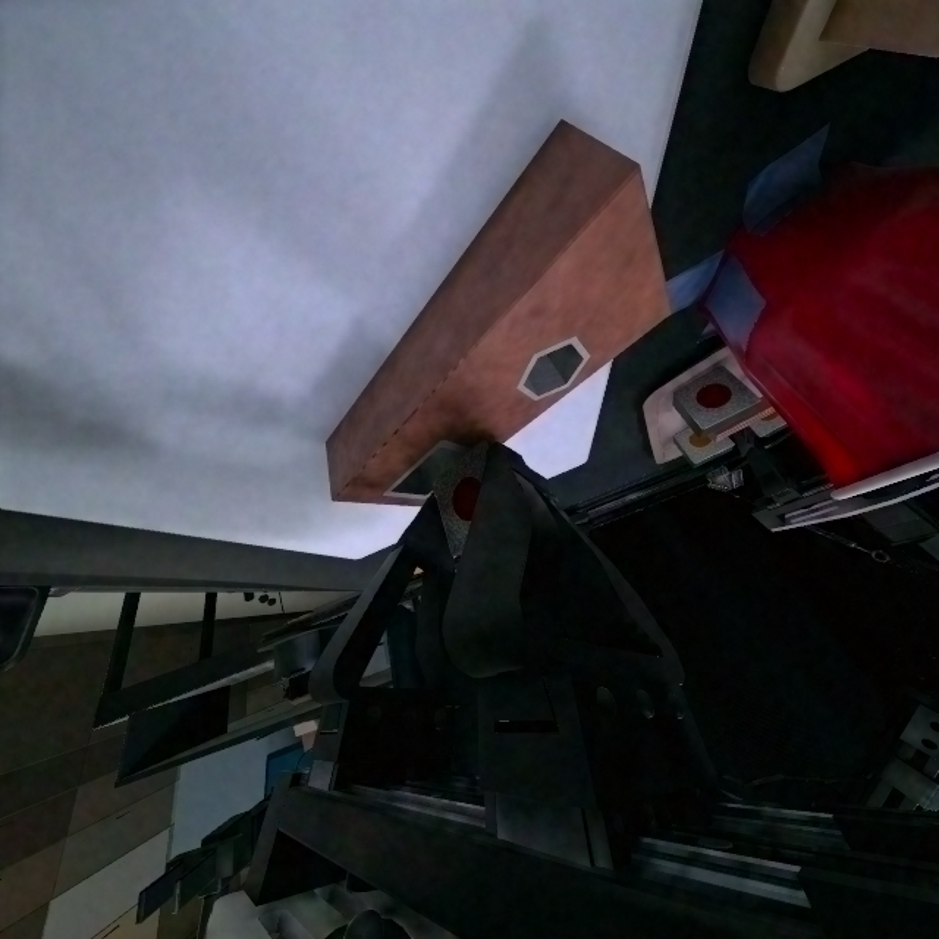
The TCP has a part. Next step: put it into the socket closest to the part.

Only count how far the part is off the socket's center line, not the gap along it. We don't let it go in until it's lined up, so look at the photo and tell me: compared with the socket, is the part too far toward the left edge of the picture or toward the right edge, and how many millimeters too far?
Toward the right edge, 19 mm
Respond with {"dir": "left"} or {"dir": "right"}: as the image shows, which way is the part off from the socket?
{"dir": "right"}
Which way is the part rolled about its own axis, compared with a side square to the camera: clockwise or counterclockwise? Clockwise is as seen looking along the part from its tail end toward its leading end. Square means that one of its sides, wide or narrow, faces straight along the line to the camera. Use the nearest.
Counterclockwise
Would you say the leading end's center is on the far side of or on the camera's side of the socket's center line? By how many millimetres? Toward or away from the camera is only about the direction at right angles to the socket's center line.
Camera's side, 2 mm
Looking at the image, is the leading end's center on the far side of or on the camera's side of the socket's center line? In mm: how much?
Camera's side, 2 mm
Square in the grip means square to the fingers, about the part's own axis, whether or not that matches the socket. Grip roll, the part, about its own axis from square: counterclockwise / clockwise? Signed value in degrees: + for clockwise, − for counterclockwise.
3
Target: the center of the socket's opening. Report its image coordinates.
[432, 474]
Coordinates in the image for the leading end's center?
[470, 464]
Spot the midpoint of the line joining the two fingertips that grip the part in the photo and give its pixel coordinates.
[464, 475]
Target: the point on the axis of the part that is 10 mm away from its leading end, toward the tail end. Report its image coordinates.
[477, 482]
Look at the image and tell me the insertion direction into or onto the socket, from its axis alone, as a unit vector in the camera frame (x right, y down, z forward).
[-0.31, -0.84, 0.45]
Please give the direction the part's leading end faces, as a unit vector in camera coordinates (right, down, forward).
[-0.33, -0.84, 0.42]
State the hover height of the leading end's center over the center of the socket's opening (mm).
2 mm
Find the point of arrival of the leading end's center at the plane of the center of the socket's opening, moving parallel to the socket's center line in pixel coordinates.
[468, 460]
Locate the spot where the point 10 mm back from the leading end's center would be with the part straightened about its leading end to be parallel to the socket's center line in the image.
[477, 482]
